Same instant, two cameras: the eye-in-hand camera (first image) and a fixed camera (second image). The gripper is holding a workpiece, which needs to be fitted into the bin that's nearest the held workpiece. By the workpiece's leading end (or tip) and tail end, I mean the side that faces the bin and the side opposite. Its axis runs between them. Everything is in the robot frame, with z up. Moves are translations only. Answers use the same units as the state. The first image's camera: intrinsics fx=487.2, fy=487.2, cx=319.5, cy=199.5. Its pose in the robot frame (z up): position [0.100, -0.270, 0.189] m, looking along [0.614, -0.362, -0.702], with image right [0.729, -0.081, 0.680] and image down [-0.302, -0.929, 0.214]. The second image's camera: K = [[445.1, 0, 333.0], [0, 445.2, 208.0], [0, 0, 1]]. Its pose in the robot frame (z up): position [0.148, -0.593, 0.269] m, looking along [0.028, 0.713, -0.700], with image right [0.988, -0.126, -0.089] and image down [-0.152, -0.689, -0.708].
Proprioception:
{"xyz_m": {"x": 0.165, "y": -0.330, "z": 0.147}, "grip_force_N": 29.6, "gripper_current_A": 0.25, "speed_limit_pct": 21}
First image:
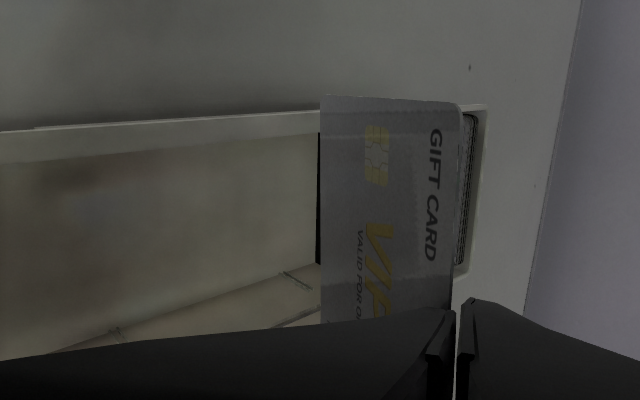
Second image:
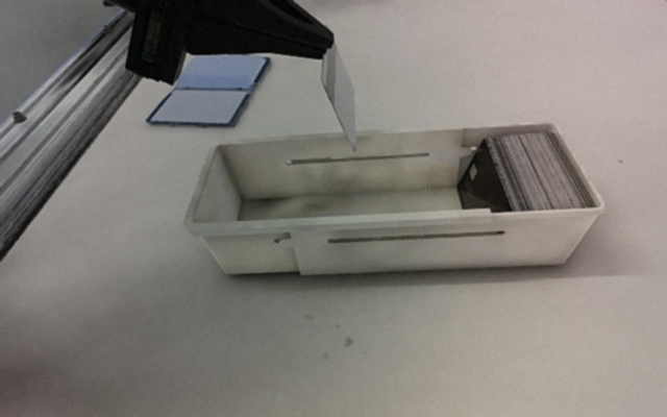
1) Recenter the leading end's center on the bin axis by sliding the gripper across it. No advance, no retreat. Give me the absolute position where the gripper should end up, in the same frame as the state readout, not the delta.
{"x": 0.183, "y": -0.349, "z": 0.147}
